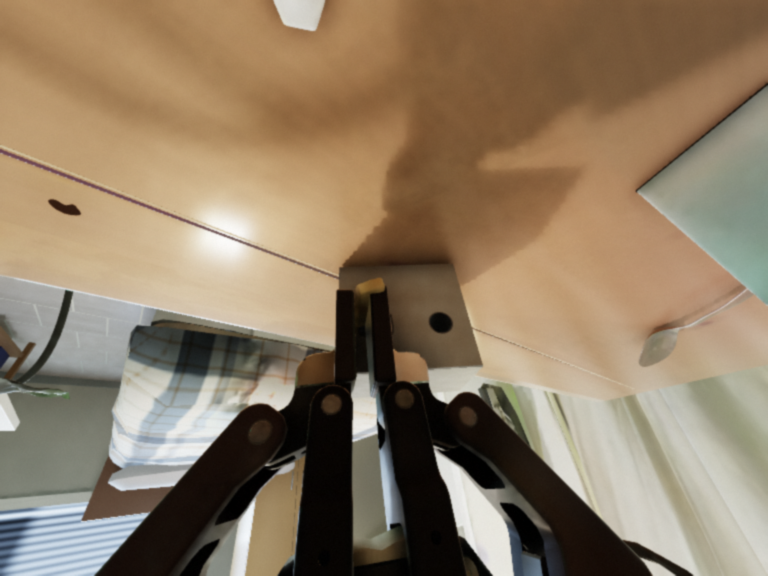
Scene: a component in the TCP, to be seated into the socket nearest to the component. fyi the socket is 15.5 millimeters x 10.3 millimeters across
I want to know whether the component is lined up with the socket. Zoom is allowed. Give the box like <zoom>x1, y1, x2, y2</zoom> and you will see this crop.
<zoom>300, 270, 410, 380</zoom>
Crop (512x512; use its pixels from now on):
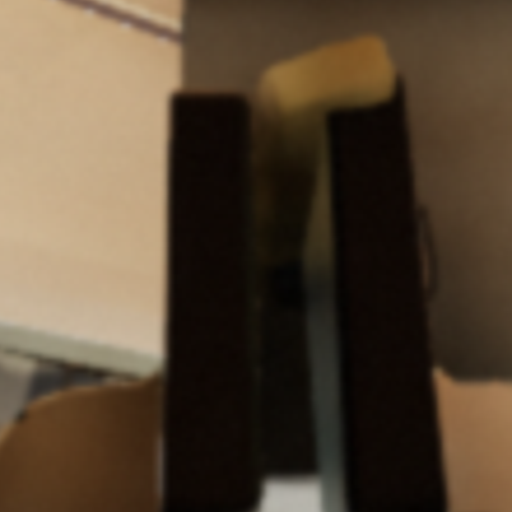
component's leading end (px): (299, 243)
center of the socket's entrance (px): (348, 259)
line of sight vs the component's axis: 32°
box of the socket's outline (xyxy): [269, 211, 427, 306]
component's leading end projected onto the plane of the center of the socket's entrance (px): (299, 251)

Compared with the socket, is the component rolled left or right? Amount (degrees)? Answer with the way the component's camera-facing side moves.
18° right
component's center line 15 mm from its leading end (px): (315, 153)
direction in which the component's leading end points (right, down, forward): [-0.15, 0.63, 0.76]

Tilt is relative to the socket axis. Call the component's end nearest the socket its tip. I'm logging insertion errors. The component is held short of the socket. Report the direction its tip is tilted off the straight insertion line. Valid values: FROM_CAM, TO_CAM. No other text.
TO_CAM

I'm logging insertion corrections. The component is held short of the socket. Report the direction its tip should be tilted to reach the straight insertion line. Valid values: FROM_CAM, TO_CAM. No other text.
FROM_CAM
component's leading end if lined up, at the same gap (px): (349, 250)

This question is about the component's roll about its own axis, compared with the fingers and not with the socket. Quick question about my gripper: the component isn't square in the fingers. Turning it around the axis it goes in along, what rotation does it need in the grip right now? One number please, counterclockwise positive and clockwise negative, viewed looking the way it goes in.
-16°

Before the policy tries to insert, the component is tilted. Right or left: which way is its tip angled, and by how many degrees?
Left, 7 degrees

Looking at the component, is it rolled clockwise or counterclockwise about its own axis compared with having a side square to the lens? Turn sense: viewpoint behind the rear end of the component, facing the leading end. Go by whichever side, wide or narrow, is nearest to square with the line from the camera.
counterclockwise
